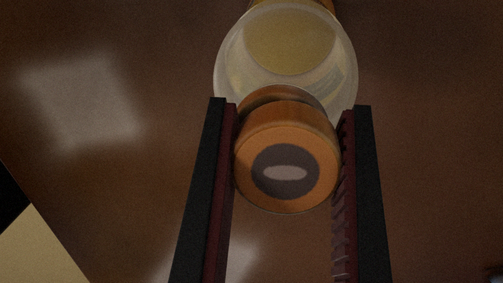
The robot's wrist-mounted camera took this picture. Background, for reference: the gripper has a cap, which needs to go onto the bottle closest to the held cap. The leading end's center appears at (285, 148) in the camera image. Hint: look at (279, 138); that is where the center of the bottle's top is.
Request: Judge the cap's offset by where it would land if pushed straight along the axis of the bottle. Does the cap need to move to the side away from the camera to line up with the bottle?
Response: Yes
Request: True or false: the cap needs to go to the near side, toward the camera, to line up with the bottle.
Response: False
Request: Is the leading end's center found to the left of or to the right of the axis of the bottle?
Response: right
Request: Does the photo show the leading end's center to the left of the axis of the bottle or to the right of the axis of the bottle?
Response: right
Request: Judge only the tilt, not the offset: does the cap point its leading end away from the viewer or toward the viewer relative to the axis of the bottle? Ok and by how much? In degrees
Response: away, 2°
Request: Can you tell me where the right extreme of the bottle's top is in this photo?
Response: (328, 141)
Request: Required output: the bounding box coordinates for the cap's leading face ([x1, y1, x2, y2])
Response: [234, 100, 338, 189]
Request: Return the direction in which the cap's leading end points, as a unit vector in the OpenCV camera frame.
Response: [0.10, -0.49, 0.87]
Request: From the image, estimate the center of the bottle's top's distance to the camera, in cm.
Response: 12.2 cm
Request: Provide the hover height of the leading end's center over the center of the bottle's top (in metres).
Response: 0.0111 m
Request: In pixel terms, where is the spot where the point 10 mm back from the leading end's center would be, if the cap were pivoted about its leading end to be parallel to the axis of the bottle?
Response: (284, 166)
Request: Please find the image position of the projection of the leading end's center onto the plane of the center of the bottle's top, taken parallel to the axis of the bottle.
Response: (286, 130)
